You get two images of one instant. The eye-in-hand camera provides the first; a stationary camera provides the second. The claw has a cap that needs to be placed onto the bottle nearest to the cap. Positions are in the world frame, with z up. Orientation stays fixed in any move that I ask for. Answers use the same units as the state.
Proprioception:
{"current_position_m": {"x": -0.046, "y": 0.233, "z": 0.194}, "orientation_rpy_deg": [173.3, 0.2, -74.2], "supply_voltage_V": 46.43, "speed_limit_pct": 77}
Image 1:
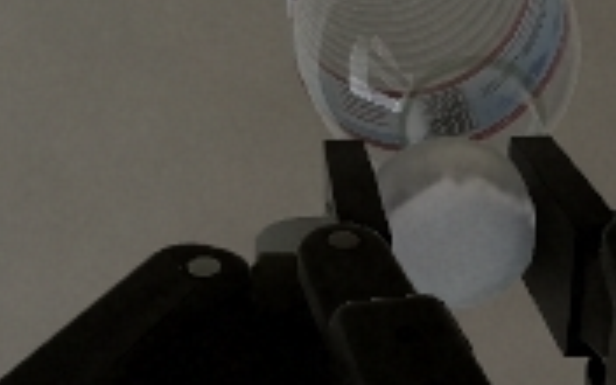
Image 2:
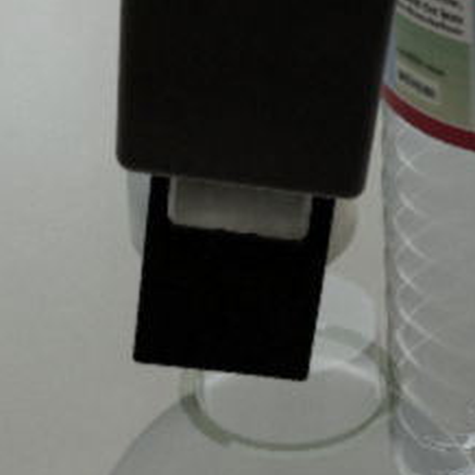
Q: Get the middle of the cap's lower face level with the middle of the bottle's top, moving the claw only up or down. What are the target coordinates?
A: {"x": -0.046, "y": 0.233, "z": 0.186}
